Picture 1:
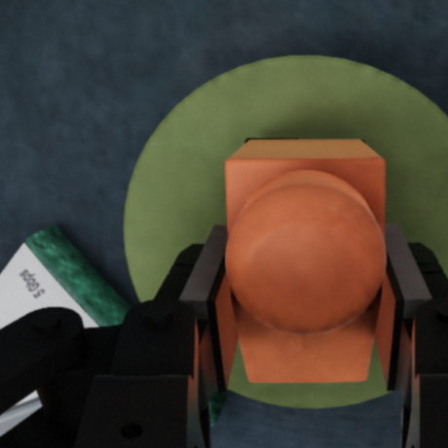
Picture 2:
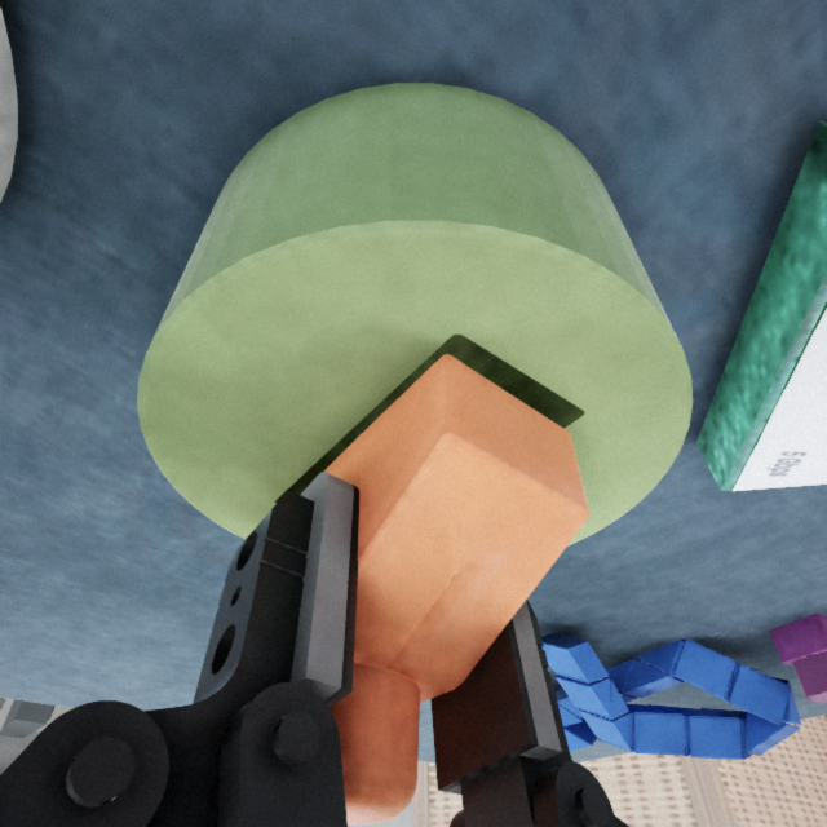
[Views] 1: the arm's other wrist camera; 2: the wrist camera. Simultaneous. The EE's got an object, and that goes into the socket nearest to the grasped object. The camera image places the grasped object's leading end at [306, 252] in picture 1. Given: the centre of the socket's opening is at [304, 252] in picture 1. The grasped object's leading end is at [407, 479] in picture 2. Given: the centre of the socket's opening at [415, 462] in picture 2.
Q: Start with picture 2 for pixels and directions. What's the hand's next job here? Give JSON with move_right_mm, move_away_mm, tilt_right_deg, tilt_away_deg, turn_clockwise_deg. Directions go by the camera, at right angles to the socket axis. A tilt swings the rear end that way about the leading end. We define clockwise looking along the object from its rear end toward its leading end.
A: {"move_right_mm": 1.6, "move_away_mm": -0.5, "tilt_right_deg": 2, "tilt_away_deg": 3, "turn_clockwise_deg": 1}
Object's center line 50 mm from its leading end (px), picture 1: [303, 340]
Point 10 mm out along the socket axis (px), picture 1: [301, 263]
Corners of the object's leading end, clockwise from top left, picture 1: [247, 139], [363, 138], [360, 348], [256, 349]
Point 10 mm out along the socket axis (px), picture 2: [415, 502]
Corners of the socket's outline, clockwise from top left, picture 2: [273, 503], [455, 330], [587, 412], [389, 545]
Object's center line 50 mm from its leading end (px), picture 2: [394, 748]
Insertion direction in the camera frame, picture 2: [0.00, -0.75, 0.66]
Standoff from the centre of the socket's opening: 4 mm
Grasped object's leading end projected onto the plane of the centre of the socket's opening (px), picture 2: [407, 463]
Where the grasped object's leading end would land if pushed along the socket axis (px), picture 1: [307, 248]

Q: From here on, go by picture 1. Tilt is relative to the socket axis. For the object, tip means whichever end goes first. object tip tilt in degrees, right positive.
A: -3.4

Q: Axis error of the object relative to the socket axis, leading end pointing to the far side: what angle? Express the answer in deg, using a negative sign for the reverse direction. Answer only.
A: -0.3
